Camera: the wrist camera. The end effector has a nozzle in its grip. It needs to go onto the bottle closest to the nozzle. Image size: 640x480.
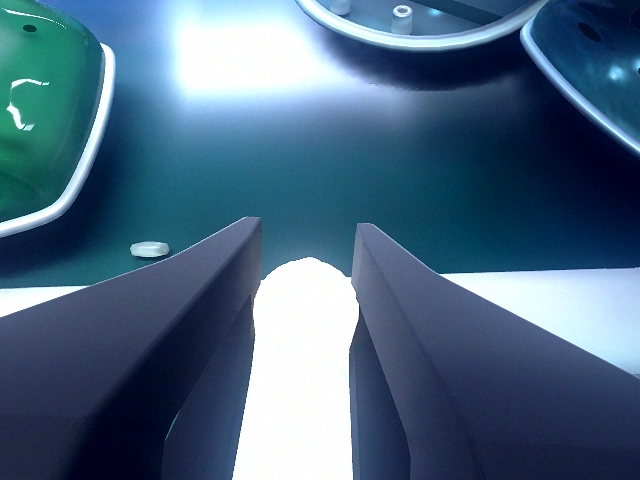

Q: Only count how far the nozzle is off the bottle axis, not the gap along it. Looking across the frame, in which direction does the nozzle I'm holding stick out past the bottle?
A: To the right.
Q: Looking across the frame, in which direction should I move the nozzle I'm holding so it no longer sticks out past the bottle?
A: To the left.
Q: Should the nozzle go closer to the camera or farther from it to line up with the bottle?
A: Closer
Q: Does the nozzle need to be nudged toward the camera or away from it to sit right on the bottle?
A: Toward it
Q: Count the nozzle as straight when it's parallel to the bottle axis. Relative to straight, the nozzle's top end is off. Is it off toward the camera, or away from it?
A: toward
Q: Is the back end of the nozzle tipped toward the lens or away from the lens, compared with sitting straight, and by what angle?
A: Toward the lens, 17°
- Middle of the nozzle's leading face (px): (303, 335)
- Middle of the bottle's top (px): (270, 399)
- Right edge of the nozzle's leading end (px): (350, 327)
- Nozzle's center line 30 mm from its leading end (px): (302, 283)
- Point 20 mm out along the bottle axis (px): (259, 350)
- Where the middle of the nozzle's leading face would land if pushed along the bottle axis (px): (309, 382)
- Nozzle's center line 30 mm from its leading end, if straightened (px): (292, 229)
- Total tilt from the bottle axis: 17°
